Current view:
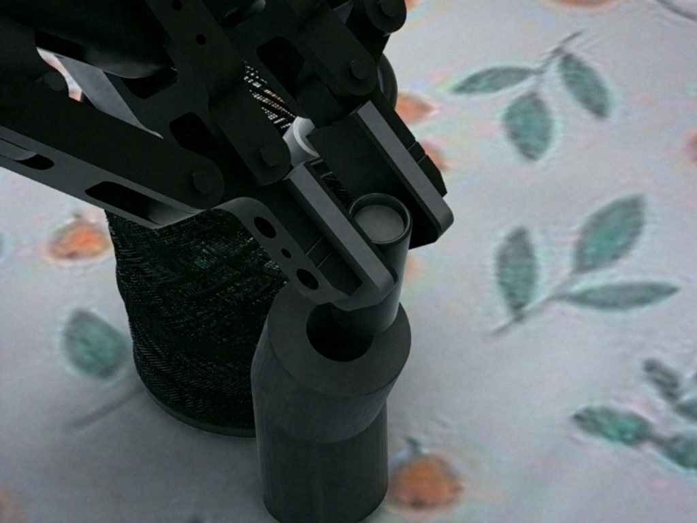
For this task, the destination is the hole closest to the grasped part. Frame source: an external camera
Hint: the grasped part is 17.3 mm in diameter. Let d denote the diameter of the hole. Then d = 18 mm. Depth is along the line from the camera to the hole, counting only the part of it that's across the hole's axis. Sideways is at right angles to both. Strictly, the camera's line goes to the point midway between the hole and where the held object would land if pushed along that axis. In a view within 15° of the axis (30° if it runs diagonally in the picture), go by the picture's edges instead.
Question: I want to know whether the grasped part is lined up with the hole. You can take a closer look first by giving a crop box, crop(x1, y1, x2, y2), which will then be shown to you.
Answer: crop(240, 180, 450, 390)
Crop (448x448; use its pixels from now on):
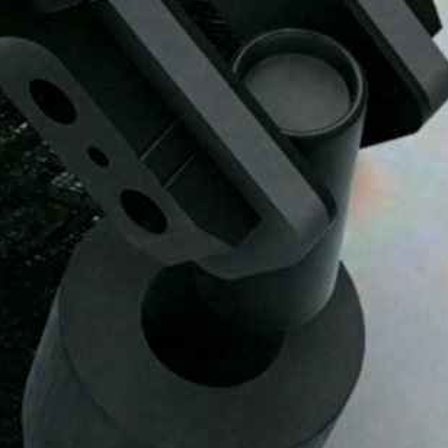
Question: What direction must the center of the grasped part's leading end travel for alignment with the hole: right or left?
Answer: left
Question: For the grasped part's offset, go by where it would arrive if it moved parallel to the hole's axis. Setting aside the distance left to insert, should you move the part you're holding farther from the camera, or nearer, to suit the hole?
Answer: Nearer
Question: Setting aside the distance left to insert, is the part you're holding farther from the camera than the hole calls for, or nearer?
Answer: Farther
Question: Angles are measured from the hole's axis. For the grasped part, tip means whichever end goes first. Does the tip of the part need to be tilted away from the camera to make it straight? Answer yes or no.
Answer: yes
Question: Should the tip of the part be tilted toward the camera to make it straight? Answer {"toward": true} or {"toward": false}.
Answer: {"toward": false}
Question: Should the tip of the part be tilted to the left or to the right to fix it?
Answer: The tip should be tilted to the left.
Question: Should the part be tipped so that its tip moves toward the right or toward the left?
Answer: Its tip should move toward the left.
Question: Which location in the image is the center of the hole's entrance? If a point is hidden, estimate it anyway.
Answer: (213, 319)
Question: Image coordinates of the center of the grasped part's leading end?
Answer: (263, 271)
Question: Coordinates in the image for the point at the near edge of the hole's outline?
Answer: (186, 380)
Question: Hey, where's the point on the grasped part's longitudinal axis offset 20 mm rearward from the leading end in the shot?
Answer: (280, 179)
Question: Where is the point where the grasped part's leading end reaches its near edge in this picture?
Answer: (238, 327)
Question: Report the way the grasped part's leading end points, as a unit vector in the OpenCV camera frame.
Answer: [-0.09, 0.56, 0.82]
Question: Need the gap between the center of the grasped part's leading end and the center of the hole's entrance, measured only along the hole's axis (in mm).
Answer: 8.2
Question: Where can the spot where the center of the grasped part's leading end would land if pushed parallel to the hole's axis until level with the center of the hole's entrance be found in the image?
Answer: (250, 300)
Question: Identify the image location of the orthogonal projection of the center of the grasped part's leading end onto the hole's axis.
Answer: (226, 290)
